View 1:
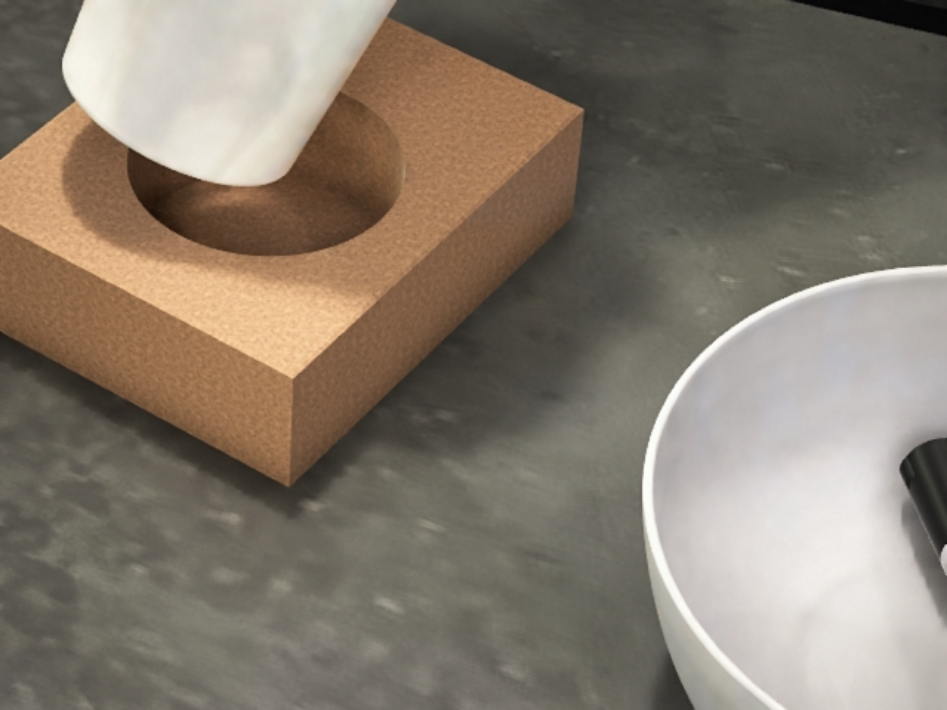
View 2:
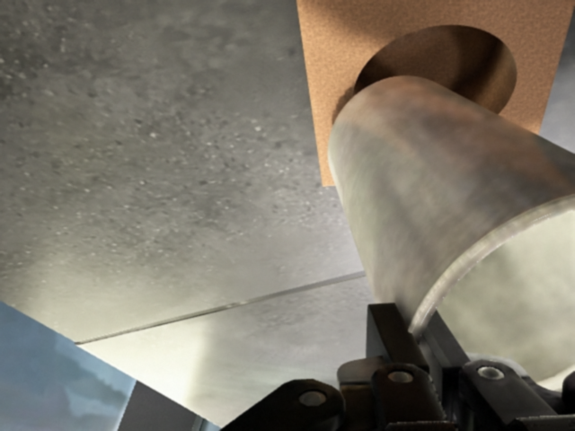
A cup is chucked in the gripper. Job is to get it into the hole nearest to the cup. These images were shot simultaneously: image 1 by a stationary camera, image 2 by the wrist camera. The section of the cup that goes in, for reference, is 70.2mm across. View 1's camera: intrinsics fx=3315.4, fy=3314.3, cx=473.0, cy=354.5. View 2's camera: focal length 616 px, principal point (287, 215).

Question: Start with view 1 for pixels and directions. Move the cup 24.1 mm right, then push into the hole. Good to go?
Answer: No. Tilt the cup's rear end 23.6° left and 13.3° to the near side, pivoting on its leading end. Then make that move, and slide it straight in.
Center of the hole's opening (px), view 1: (266, 163)
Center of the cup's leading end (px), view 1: (175, 116)
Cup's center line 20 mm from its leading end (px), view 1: (206, 53)
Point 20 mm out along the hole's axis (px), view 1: (268, 104)
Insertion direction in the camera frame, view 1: [-0.06, 0.73, 0.68]
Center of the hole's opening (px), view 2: (433, 92)
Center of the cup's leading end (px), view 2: (395, 144)
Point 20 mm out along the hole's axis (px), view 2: (440, 123)
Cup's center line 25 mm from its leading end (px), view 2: (413, 165)
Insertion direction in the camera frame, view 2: [-0.02, -0.81, 0.59]
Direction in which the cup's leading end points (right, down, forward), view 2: [-0.16, -0.46, 0.87]
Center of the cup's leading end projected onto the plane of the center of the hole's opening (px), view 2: (391, 119)
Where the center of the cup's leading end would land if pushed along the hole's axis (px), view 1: (174, 163)

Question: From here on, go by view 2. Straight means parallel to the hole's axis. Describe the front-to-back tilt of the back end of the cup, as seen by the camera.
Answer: Leaning toward the camera

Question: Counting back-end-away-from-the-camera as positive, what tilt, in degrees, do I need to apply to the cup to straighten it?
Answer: 22.6 degrees
